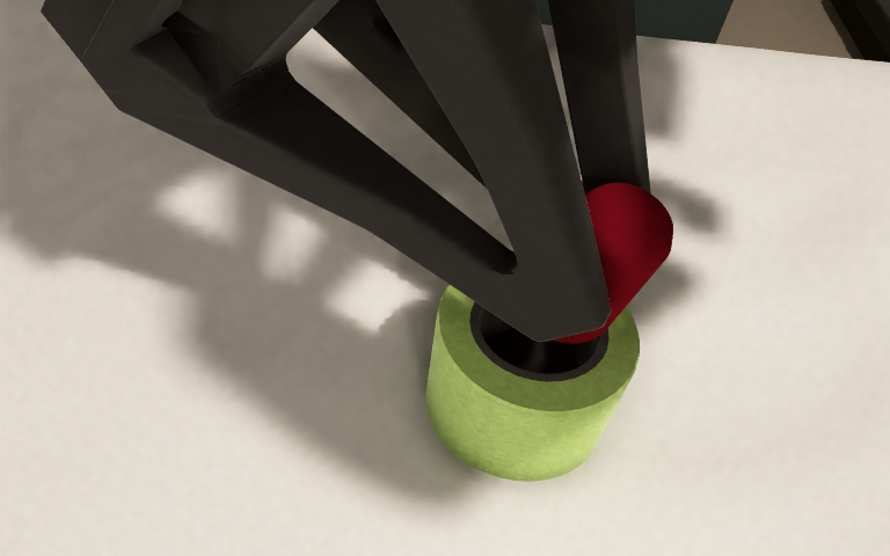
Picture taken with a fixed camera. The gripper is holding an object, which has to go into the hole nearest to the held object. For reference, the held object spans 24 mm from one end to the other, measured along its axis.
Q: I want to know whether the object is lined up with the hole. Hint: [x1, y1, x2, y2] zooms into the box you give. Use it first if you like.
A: [350, 80, 710, 440]
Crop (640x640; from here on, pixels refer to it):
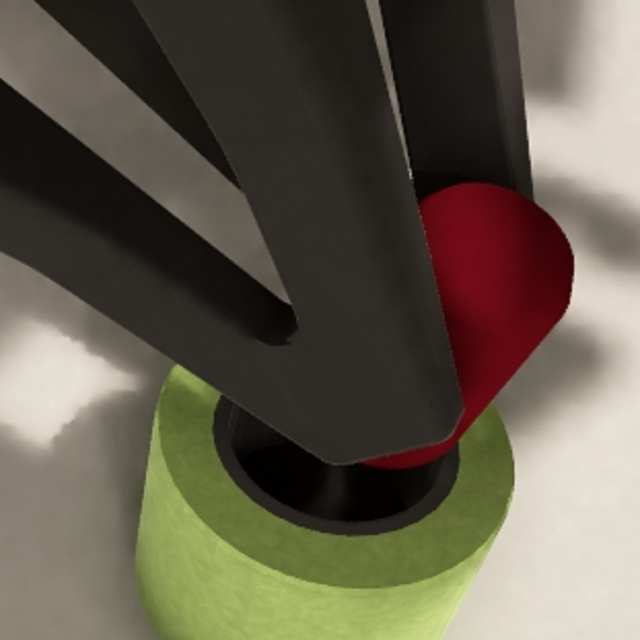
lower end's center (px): (376, 392)
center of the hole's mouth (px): (336, 433)
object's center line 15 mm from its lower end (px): (444, 307)
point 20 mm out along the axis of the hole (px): (380, 292)
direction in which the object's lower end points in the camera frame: [-0.26, 0.52, 0.81]
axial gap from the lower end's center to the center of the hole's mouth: 5 mm
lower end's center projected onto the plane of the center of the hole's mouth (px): (365, 426)
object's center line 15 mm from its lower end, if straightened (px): (414, 283)

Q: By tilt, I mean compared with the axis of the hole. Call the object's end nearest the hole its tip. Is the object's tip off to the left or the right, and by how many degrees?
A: The left, 12°

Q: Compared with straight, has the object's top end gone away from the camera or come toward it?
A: Toward

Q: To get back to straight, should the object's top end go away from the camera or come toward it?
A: Away
